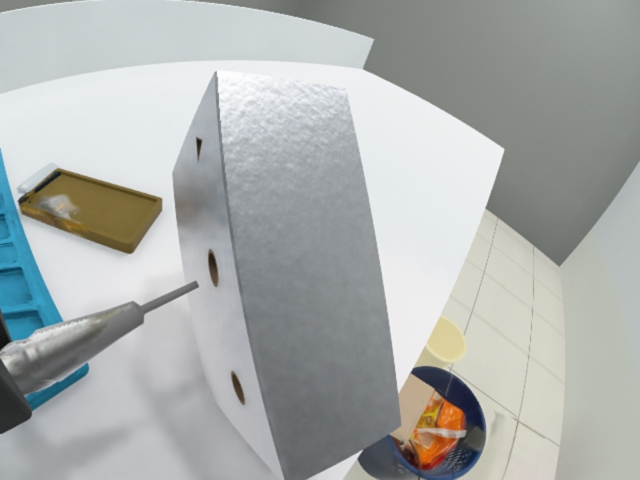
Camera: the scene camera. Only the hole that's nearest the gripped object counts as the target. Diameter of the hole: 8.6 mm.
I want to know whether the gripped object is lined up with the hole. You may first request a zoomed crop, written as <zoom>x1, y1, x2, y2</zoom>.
<zoom>100, 210, 280, 390</zoom>
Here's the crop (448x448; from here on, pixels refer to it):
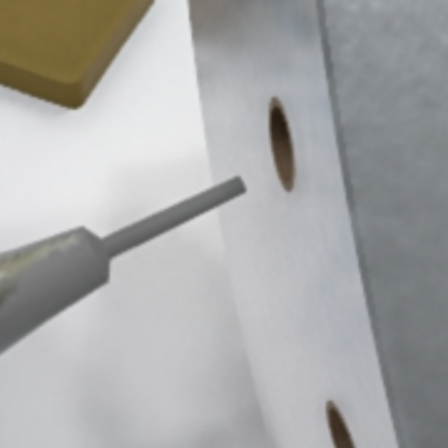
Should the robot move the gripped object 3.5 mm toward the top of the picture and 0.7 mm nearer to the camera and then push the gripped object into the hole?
No. Tilt the gripped object's back end 15° toward the top of the picture, pivoting on its leading end. Then make that move, and guide it straight in.
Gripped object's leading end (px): [242, 183]
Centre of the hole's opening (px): [281, 144]
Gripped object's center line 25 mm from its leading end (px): [36, 282]
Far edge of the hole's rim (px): [272, 146]
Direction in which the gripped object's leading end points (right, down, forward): [0.74, -0.36, 0.57]
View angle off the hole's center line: 77°
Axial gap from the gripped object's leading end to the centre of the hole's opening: 4.9 mm
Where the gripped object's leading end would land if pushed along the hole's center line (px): [285, 176]
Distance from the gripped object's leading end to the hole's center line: 3.6 mm
